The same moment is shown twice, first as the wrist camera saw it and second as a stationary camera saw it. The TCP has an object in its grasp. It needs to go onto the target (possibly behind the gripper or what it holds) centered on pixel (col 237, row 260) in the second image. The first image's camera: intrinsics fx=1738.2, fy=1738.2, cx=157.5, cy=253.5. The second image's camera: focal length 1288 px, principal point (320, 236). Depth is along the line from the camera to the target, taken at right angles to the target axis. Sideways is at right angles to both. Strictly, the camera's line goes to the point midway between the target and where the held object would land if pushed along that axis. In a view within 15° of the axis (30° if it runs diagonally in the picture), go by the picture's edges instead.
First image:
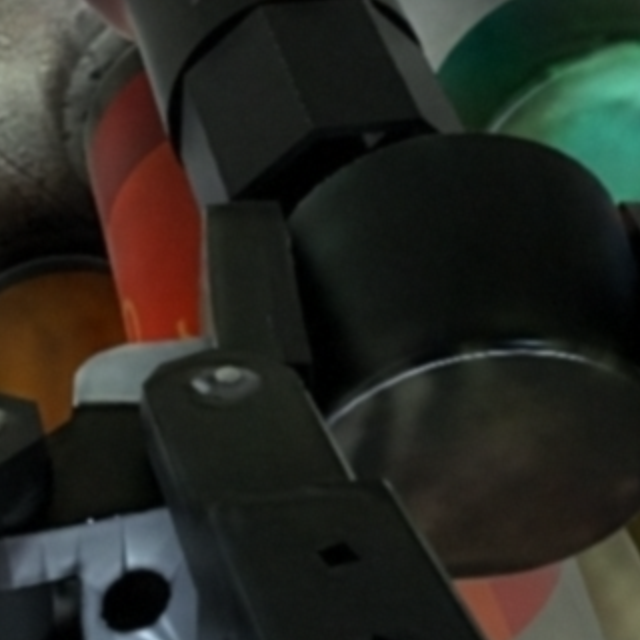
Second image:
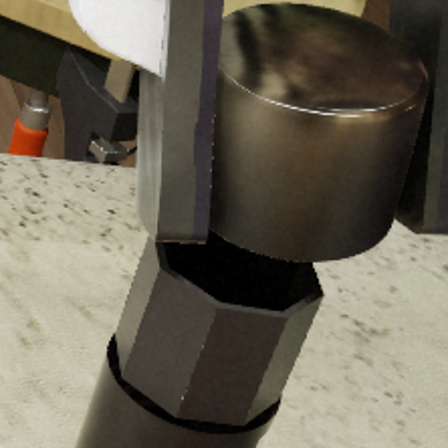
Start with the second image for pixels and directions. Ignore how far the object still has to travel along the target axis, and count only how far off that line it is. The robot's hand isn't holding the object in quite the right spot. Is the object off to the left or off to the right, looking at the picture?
It's off to the right.

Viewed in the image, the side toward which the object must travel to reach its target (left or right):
Left

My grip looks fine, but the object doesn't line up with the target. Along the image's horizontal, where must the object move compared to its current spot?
To the left of it.

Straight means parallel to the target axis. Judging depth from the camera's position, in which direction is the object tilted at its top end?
Toward the camera's position

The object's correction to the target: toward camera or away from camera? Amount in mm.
Toward camera, 5.6 mm.

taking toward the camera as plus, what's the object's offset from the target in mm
-5.6 mm

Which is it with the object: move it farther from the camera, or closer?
Move it closer to the camera, 5.6 mm.

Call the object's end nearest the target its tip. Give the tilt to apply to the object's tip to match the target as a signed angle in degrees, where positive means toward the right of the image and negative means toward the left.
-8°
